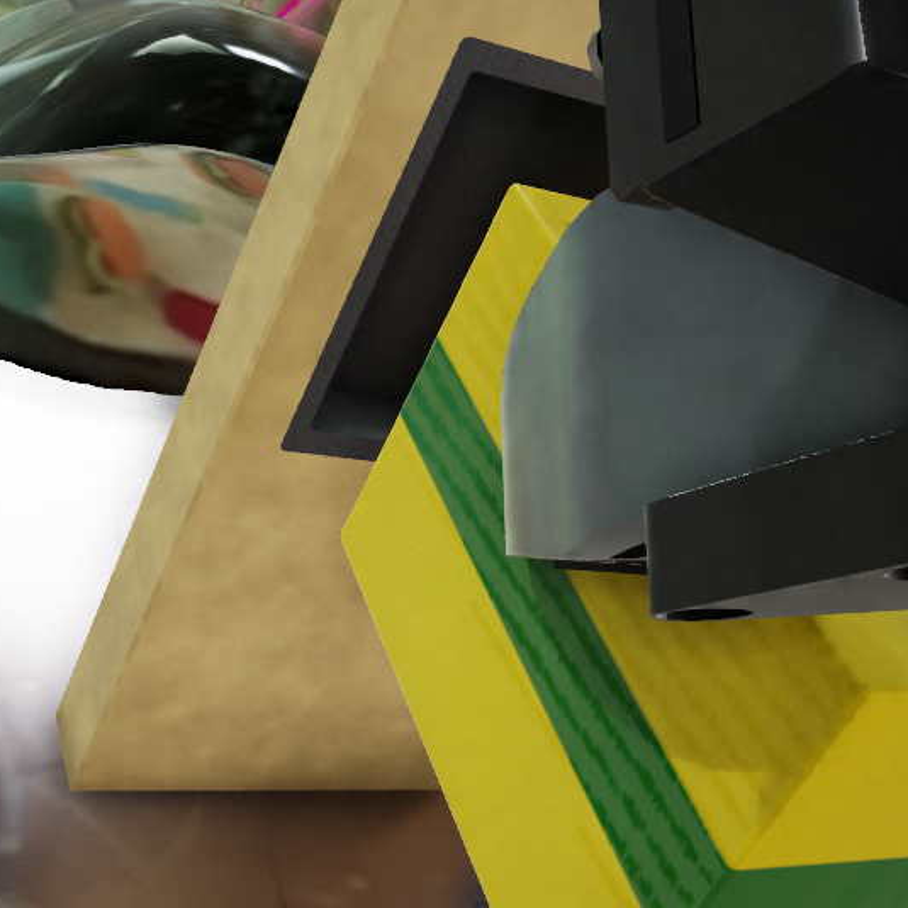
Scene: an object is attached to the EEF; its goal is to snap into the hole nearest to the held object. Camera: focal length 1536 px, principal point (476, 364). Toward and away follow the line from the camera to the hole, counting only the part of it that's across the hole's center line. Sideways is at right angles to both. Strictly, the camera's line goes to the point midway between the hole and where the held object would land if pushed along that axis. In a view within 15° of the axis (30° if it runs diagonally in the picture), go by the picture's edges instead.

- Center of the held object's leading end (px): (554, 388)
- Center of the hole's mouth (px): (521, 288)
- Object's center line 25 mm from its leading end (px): (637, 518)
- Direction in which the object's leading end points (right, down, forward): [-0.36, -0.61, 0.71]
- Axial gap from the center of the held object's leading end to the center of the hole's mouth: 16.6 mm
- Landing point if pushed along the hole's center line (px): (508, 315)

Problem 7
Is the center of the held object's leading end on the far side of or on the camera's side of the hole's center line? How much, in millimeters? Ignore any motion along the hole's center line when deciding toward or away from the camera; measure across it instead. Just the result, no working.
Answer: 3.0 mm to the far side

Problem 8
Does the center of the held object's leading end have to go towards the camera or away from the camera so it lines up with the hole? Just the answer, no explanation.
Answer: Towards

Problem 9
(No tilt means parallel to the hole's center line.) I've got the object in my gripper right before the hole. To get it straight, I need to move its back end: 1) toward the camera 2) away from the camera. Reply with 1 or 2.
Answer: 1

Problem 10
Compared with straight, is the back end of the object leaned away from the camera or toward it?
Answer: Away from the camera

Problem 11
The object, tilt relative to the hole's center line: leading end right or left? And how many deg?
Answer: 0°

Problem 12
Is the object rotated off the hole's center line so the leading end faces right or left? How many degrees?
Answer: 0°

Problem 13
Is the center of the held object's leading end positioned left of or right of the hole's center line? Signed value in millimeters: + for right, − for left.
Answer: -3.4

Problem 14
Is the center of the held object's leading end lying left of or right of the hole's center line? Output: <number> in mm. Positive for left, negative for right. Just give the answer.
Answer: 3.4
